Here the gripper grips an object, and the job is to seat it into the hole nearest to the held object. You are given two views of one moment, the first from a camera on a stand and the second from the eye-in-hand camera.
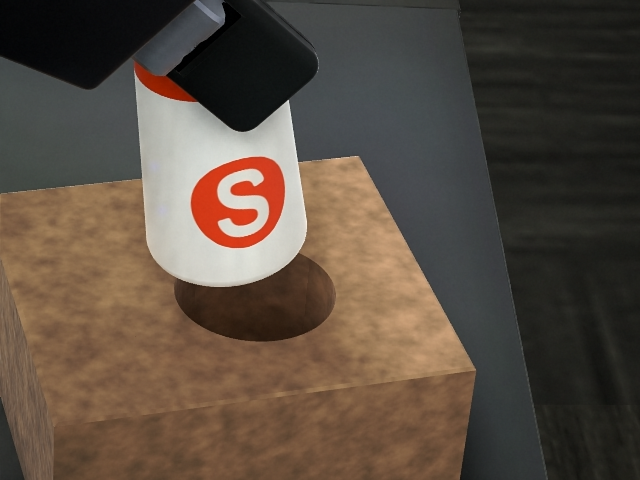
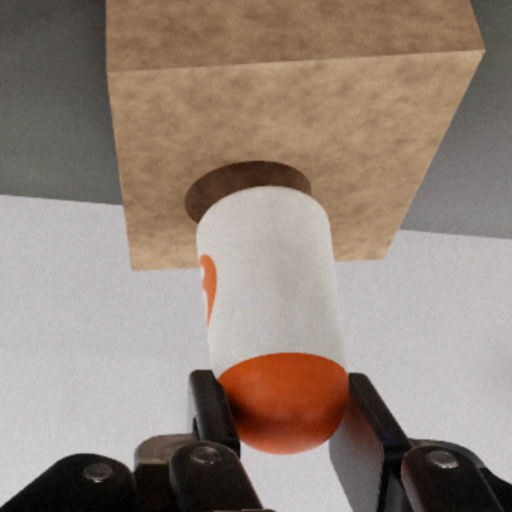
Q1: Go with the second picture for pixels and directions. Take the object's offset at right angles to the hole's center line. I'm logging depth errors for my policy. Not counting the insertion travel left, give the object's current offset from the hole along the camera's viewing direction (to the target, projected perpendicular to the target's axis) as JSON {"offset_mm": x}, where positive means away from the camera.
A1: {"offset_mm": -6}

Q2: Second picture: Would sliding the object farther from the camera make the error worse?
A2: No

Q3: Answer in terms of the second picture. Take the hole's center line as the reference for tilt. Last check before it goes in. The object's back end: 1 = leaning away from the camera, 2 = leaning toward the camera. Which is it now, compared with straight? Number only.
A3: 2

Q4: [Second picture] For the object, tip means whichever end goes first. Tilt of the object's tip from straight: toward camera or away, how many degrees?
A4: Away, 9°

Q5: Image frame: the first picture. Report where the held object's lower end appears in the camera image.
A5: [227, 240]

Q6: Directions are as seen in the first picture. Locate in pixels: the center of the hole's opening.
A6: [255, 290]

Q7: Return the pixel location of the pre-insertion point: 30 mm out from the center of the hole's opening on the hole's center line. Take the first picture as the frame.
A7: [264, 174]

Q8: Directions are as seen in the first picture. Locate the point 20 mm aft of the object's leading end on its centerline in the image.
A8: [219, 165]

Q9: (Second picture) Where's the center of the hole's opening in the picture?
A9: [247, 199]

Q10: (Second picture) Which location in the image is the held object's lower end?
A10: [260, 226]

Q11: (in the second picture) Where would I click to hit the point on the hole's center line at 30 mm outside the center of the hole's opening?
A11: [258, 297]

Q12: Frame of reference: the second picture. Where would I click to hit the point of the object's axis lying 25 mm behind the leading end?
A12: [270, 306]

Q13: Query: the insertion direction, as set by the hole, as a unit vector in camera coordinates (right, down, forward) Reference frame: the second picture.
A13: [-0.02, -0.89, 0.46]

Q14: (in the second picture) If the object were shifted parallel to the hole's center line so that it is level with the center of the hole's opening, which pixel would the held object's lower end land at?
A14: [256, 186]

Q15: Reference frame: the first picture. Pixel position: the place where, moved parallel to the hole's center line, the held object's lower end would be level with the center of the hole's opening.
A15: [224, 289]
